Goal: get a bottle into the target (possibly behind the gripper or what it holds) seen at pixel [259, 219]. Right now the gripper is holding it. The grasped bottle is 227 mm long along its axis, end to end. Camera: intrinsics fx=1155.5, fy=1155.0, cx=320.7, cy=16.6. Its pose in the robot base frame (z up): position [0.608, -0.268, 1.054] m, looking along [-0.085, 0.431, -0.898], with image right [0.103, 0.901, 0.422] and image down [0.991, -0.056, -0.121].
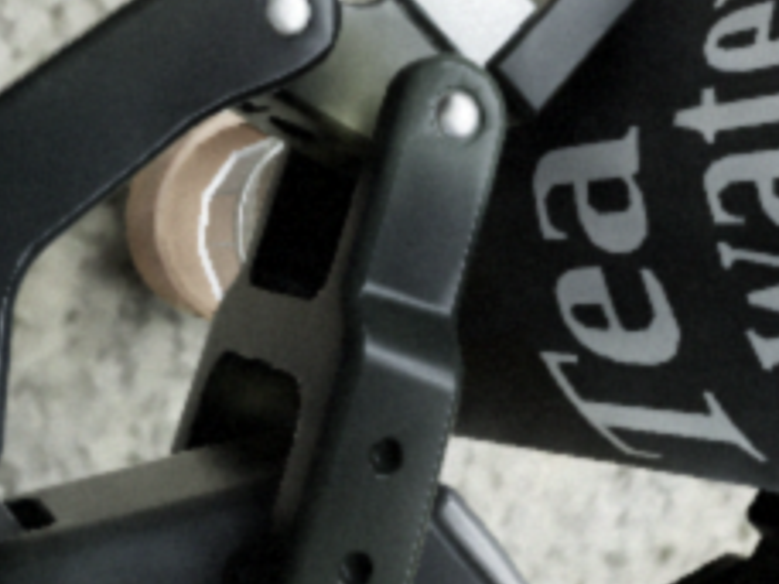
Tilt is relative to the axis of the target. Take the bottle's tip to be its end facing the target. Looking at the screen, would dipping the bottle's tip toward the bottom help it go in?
No
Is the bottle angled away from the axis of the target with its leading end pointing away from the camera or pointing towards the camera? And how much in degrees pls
Towards, 5°
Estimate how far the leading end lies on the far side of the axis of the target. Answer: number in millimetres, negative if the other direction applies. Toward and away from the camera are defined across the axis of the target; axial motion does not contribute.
+3
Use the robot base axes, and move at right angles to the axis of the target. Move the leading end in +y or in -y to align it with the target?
-y
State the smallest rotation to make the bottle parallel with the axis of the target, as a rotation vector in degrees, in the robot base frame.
[6, 4, 0]
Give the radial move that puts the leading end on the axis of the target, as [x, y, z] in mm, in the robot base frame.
[-3.0, -2.3, 0.0]
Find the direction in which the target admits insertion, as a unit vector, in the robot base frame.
[0.00, 0.00, -1.00]
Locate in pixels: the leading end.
(287, 233)
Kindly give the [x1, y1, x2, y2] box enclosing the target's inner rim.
[166, 122, 345, 318]
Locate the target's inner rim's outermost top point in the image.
(270, 120)
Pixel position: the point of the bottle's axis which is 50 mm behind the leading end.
(426, 220)
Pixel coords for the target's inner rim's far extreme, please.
(347, 229)
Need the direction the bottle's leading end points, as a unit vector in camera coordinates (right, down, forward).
[-0.50, 0.20, 0.84]
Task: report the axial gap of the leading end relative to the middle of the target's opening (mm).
9 mm
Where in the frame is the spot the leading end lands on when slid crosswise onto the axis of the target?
(275, 220)
